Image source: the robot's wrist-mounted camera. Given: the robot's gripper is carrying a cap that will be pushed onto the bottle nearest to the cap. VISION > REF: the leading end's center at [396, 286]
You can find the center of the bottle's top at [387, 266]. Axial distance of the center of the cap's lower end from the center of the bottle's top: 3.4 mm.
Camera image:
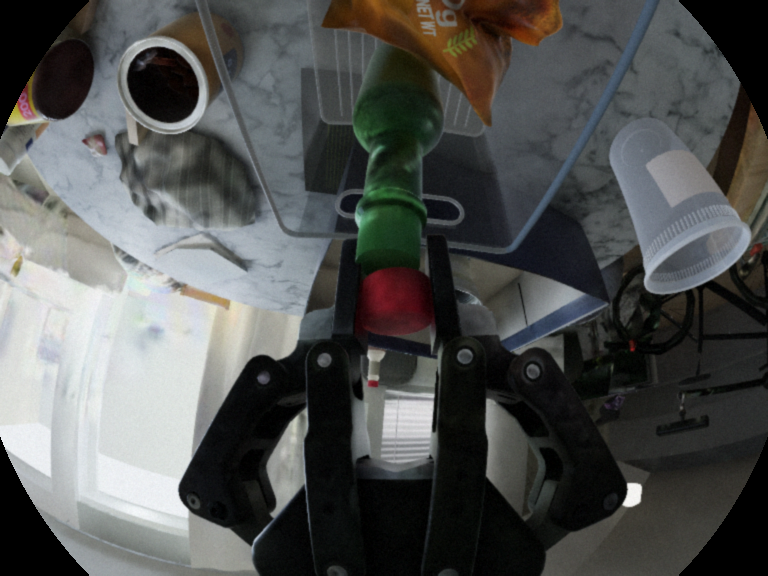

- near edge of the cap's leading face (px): [397, 266]
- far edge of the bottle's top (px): [386, 280]
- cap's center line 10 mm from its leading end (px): [397, 312]
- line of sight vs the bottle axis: 61 deg
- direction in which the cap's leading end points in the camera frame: [-0.01, -0.86, 0.50]
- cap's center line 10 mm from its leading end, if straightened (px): [394, 313]
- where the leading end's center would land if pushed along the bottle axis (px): [396, 277]
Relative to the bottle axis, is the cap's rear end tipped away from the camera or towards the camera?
towards
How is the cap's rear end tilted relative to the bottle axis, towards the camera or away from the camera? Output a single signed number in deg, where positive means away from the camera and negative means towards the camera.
-6
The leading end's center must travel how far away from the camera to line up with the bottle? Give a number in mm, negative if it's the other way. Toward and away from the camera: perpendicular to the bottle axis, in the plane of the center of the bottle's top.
-8
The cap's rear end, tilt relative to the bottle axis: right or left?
right
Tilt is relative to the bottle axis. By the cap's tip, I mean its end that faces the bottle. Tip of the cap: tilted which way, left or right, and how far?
5° to the left
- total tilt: 7 deg
